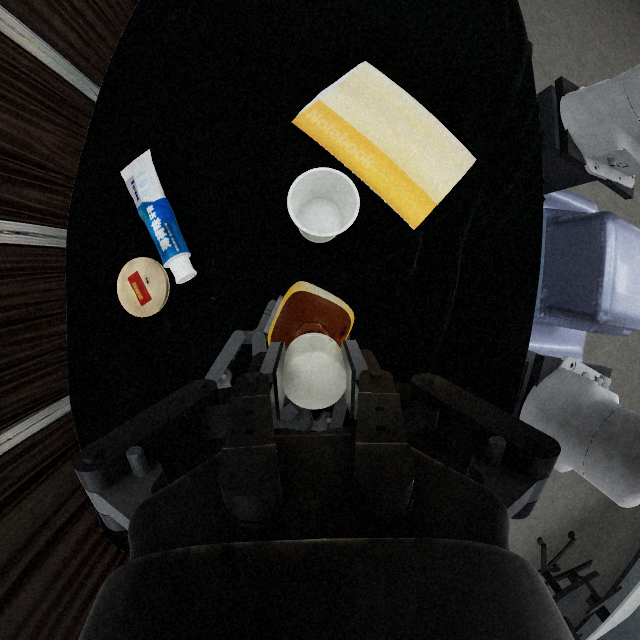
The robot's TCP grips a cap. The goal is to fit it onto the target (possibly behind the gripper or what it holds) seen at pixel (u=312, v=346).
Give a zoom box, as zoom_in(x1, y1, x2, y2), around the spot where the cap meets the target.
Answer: zoom_in(260, 300, 380, 420)
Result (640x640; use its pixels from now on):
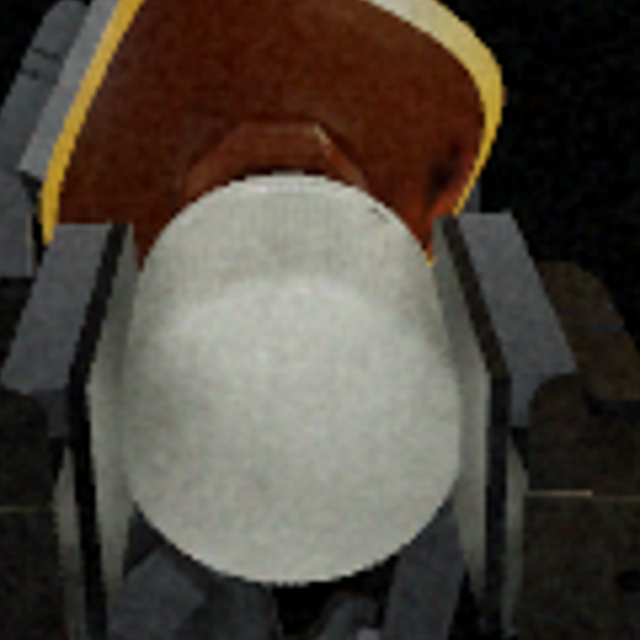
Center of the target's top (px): (278, 249)
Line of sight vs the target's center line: 13 deg
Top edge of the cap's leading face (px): (286, 173)
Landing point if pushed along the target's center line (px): (280, 247)
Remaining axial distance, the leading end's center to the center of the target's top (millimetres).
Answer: Unclear when looking along the axis: roughly 26 to 46 mm. A side view would help.
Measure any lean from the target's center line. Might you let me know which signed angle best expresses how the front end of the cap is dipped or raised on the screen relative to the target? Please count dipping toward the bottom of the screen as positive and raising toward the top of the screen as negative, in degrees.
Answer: -8°
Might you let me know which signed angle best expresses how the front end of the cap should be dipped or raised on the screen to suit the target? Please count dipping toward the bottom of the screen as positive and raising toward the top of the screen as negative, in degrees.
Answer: +8°
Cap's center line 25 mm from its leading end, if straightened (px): (293, 399)
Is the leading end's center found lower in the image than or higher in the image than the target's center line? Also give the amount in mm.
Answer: Higher, 0.2 mm
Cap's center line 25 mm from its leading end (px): (291, 440)
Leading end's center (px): (286, 318)
